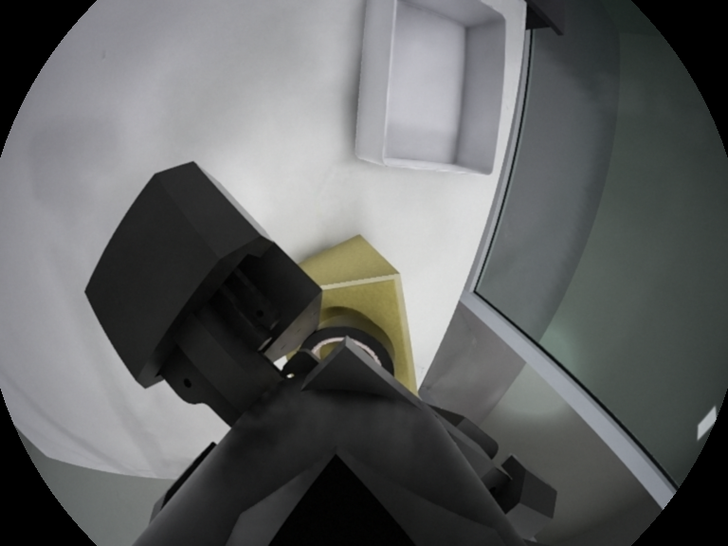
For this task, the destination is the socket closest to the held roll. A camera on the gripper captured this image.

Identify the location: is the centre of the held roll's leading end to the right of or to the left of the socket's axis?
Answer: Right
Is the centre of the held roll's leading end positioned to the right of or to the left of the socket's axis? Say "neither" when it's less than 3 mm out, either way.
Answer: Right
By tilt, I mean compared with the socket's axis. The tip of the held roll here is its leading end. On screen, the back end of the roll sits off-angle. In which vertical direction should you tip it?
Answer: Up
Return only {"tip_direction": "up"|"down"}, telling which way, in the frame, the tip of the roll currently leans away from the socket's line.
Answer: {"tip_direction": "up"}
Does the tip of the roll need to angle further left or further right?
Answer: Further right
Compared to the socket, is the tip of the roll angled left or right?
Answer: Left.
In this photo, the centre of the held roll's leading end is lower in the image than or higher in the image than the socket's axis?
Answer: Lower
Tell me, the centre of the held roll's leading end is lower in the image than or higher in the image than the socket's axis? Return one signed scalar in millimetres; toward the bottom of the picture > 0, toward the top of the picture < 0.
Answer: 3
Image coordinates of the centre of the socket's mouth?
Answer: [341, 349]
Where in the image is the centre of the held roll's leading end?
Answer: [350, 357]
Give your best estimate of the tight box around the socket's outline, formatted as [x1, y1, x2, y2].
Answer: [301, 306, 385, 388]
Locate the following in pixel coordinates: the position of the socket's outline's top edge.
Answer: [340, 306]
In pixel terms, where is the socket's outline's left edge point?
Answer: [301, 344]
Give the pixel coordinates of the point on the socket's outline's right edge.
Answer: [386, 354]
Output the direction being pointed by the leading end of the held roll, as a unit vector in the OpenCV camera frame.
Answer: [0.13, -0.14, 0.98]
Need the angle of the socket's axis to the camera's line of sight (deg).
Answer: 29 deg
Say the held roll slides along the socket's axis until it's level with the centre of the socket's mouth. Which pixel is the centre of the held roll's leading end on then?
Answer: [352, 354]
